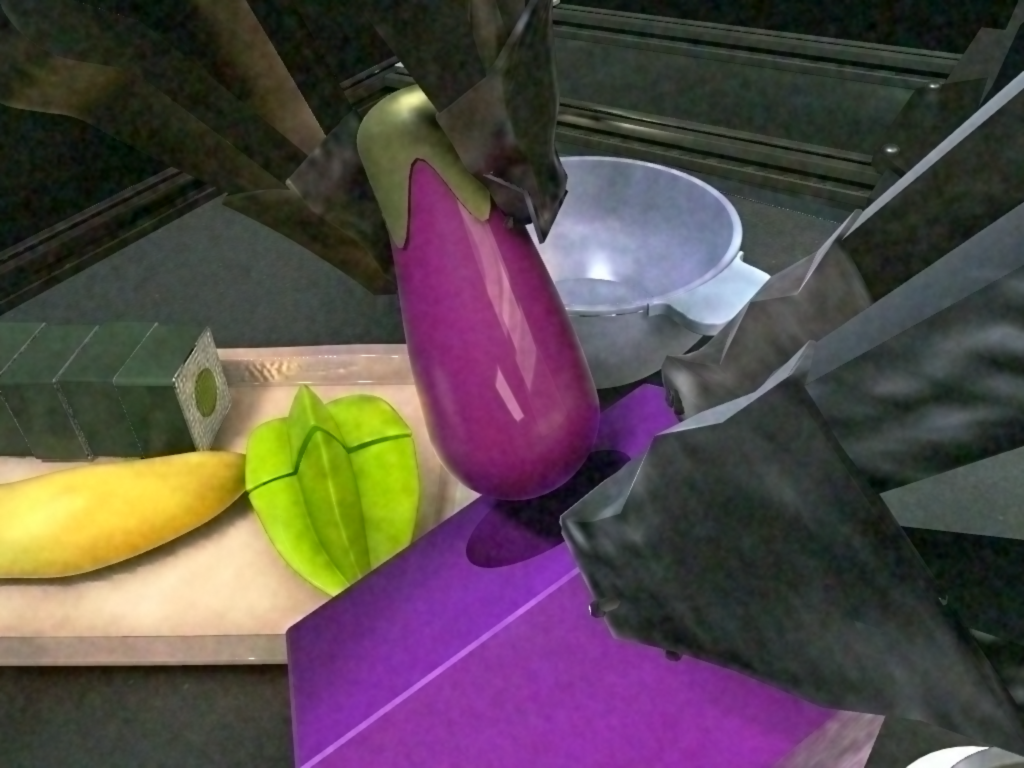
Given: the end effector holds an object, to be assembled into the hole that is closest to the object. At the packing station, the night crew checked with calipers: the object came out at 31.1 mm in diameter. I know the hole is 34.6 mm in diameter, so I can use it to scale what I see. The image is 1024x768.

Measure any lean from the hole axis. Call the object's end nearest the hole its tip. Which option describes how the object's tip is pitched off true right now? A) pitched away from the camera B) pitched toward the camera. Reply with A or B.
B
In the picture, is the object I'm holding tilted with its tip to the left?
Yes
